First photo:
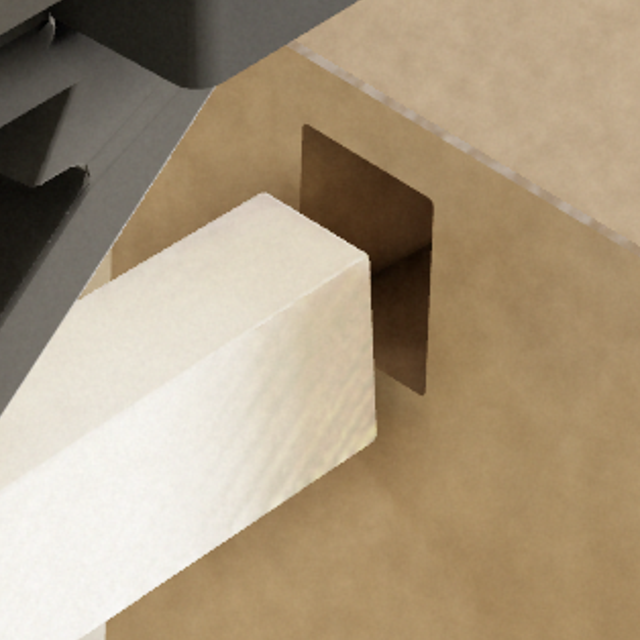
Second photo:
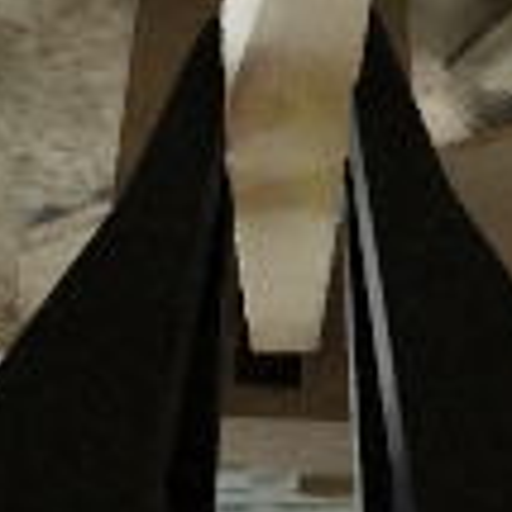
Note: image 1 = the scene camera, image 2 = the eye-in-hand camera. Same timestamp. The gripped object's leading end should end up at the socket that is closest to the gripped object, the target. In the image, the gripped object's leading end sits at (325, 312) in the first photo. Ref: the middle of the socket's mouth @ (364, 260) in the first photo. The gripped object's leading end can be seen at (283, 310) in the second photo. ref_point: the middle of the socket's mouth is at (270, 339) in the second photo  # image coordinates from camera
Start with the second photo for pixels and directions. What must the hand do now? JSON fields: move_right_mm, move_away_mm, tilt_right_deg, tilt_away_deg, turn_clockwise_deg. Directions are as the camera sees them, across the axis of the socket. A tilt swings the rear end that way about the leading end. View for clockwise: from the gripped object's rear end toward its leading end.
{"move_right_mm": -2.0, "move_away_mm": -5.0, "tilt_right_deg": 1, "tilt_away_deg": -2, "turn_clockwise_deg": 3}
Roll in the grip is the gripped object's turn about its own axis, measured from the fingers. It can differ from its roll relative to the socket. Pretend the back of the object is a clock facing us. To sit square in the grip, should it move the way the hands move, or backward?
It should move the way the hands move, 2°.
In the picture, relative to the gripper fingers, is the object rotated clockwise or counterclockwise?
It's rotated counterclockwise.
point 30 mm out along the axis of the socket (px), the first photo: (45, 436)
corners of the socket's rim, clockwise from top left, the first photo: (302, 121), (434, 200), (425, 398), (296, 317)
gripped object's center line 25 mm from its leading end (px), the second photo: (286, 249)
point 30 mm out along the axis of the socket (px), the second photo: (273, 275)
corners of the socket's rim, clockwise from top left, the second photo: (234, 292), (308, 295), (306, 387), (230, 384)
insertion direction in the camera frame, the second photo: [-0.08, 0.48, 0.87]
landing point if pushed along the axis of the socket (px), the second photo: (283, 313)
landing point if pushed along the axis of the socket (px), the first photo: (340, 304)
